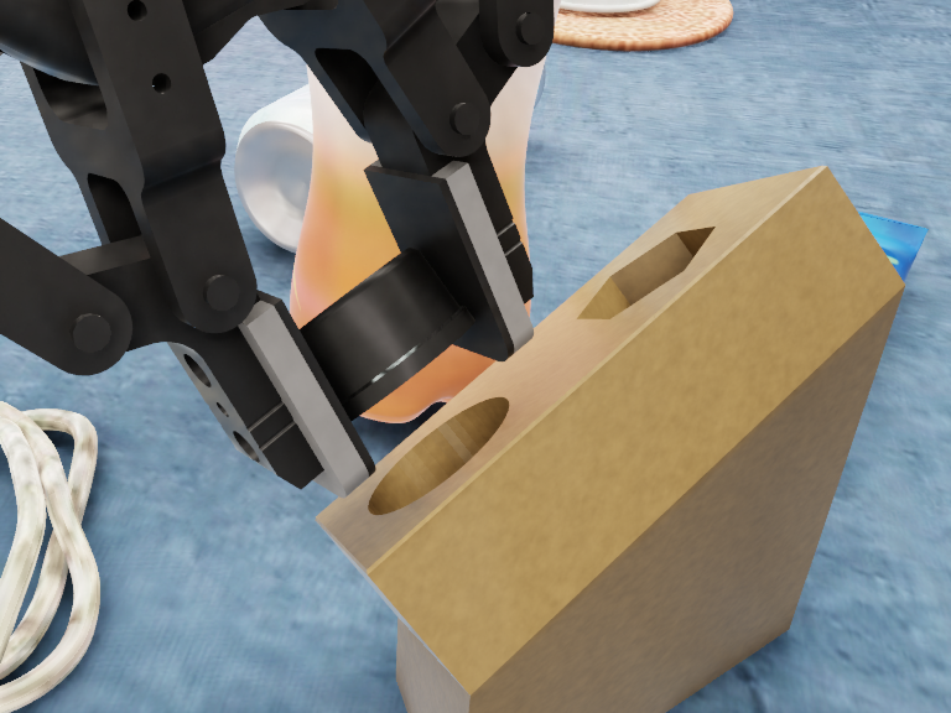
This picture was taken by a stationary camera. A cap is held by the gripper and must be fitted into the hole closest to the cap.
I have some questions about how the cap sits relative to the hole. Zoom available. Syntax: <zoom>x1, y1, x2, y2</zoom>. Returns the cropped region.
<zoom>290, 210, 670, 590</zoom>
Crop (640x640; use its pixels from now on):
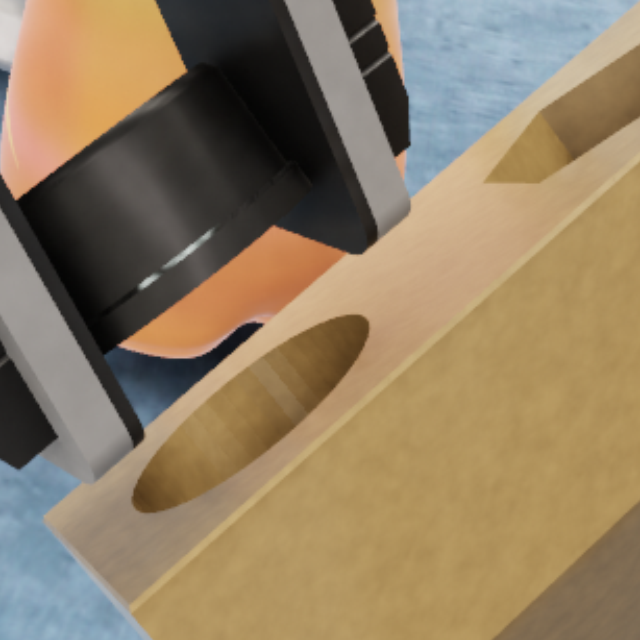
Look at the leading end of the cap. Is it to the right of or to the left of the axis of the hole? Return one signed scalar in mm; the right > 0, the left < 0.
3.5
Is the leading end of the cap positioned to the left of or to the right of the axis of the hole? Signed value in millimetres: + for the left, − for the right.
-3.5
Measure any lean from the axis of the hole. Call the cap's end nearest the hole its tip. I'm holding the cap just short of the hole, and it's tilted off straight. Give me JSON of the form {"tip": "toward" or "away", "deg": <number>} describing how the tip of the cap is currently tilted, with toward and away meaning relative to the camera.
{"tip": "toward", "deg": 7}
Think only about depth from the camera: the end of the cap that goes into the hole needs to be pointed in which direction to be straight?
Away from the camera
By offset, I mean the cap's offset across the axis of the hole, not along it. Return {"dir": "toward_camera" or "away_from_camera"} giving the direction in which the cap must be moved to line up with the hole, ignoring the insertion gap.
{"dir": "away_from_camera"}
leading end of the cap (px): [186, 280]
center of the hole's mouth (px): [249, 410]
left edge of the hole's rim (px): [132, 505]
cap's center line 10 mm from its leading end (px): [127, 203]
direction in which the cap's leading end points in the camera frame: [0.60, 0.79, 0.10]
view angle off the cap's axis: 86°
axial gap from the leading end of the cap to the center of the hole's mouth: 18.8 mm
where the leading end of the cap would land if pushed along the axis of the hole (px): [295, 416]
